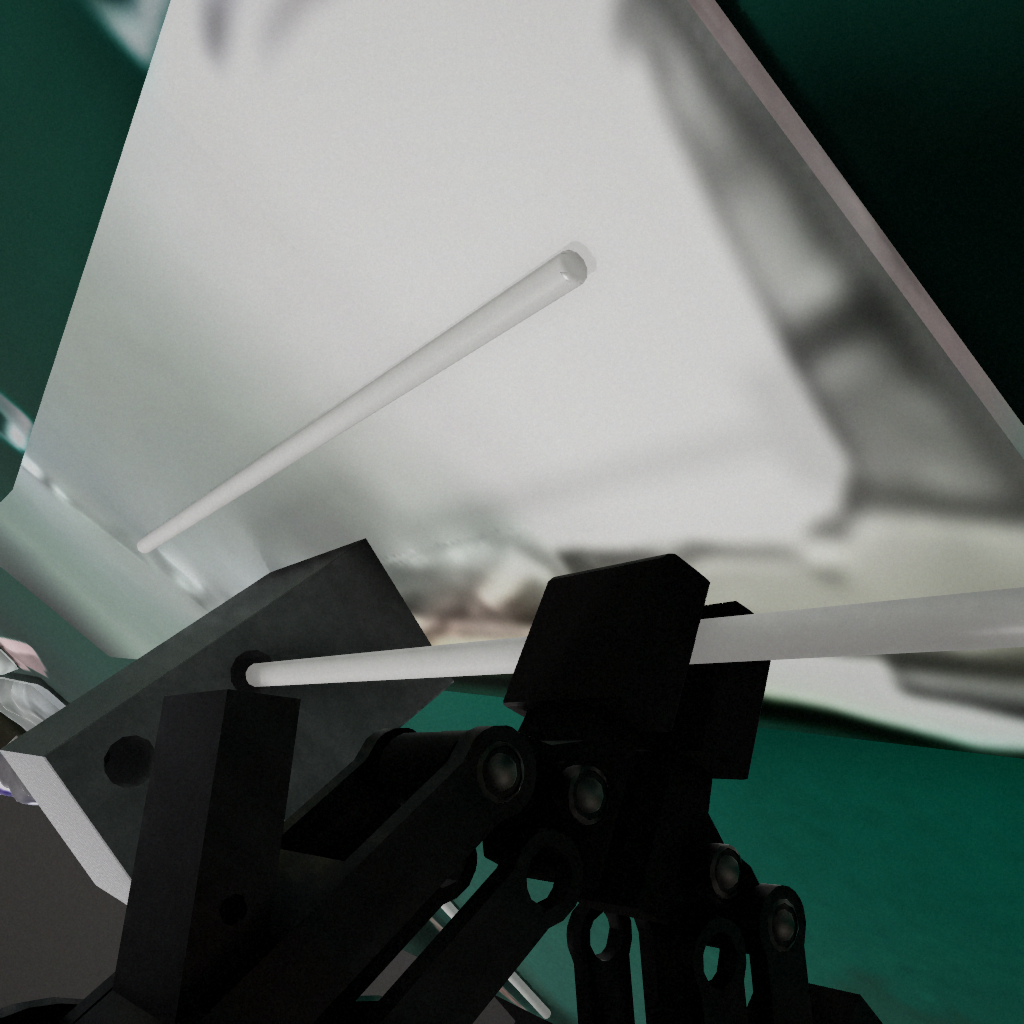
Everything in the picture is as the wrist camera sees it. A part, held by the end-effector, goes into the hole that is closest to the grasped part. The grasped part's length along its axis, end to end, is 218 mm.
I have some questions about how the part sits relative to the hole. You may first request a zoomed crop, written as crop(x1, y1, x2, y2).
crop(200, 620, 300, 720)
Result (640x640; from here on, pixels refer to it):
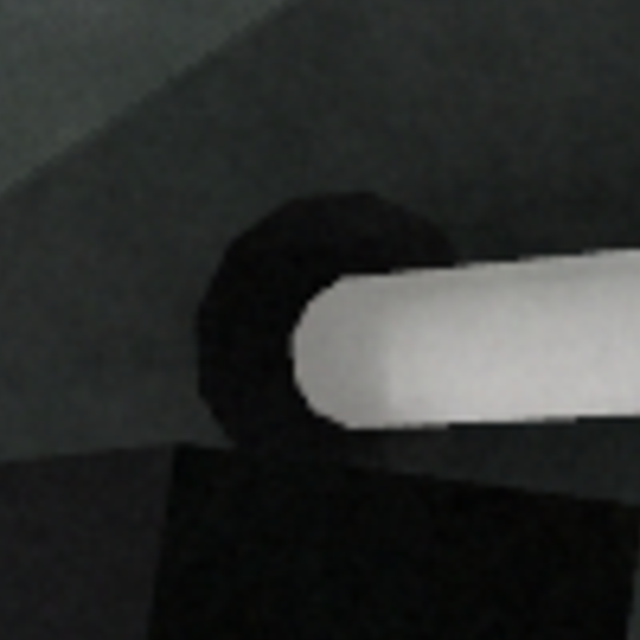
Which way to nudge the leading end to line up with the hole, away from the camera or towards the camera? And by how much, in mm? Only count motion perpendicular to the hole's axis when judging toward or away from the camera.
0 mm
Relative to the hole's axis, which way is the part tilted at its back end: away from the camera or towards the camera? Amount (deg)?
Away, 3.2 deg
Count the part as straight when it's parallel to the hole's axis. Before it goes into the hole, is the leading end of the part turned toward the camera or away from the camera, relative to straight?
toward
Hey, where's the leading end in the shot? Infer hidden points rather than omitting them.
(355, 352)
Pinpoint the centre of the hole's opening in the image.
(341, 340)
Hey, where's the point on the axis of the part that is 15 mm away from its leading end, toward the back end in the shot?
(564, 336)
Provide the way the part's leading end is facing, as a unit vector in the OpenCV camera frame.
[-0.61, 0.16, 0.78]
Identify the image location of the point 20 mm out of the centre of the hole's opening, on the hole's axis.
(583, 309)
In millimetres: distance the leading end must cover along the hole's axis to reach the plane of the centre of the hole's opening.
2 mm
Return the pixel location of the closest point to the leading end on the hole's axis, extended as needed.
(359, 338)
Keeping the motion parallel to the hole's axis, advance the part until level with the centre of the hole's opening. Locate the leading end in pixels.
(337, 354)
